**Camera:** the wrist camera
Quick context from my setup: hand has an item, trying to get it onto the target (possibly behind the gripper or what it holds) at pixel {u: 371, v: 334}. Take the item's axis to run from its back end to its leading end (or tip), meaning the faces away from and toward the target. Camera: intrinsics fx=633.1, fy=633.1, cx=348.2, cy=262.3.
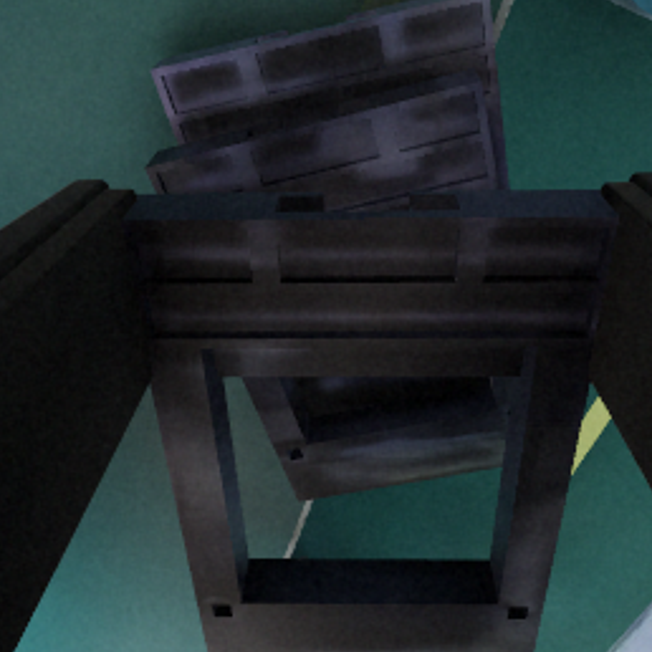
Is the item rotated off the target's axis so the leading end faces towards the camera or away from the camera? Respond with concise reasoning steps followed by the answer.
Leading end at [368, 450]
10 mm back along its center line: [368, 507]
If it were straight, that would be at [369, 509]
The difference has a component of 1.9 px towards the camera
At about 5.1 px/mm, that's 1.9 / 5.1 = 0.4 mm
Its back end leans asin(0.4 / 10) = 2° that way, so its leading end points away from the camera
Answer: Away
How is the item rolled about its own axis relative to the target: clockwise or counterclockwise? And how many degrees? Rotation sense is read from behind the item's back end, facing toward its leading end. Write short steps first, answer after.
Across its leading end, its midline runs from [186, 450] to [552, 450]
Matched to the target, that would run from [197, 481] to [552, 417]
So it's rolled about 14° clockwise
Answer: 14° clockwise
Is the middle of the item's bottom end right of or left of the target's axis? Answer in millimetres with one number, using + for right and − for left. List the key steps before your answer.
Leading end at [368, 450], target at [371, 334]
Gap along the axis ≈ 27.0 mm
Pushed straight on, it lands at [366, 335]
Its miss has a component of 5.2 px left
Scale that way ≈ 5.56 px/mm
Offset = 5.2 / 5.56 = 0.9 mm
Answer: -0.9
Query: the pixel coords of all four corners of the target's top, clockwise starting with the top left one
[142, 165], [484, 78], [543, 461], [296, 502]
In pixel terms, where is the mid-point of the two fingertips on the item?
[367, 274]
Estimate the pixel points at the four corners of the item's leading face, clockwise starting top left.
[137, 192], [600, 188], [520, 621], [219, 619]
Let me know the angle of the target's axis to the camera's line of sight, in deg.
37
